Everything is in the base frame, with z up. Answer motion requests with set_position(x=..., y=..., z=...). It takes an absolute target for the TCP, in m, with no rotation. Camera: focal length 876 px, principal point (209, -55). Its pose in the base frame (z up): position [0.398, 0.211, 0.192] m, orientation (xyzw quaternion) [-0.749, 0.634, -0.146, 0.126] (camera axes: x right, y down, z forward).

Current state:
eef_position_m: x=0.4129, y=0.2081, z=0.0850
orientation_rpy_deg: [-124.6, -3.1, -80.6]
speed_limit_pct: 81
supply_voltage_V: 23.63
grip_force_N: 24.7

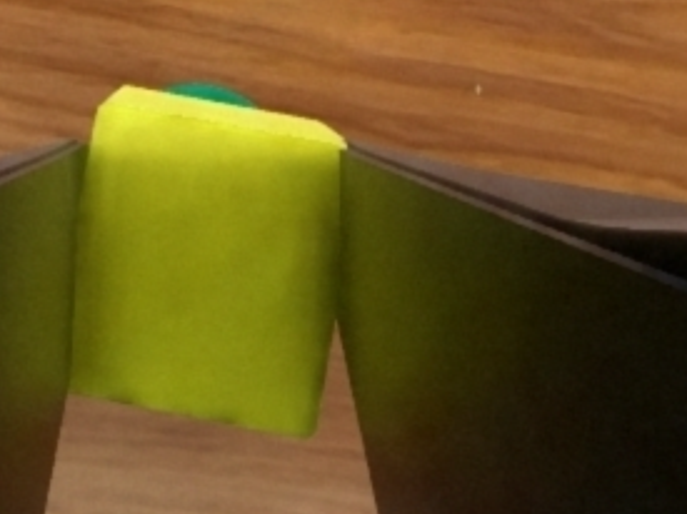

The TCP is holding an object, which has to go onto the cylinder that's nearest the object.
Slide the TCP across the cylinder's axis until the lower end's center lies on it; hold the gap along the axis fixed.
set_position(x=0.4173, y=0.2094, z=0.0850)
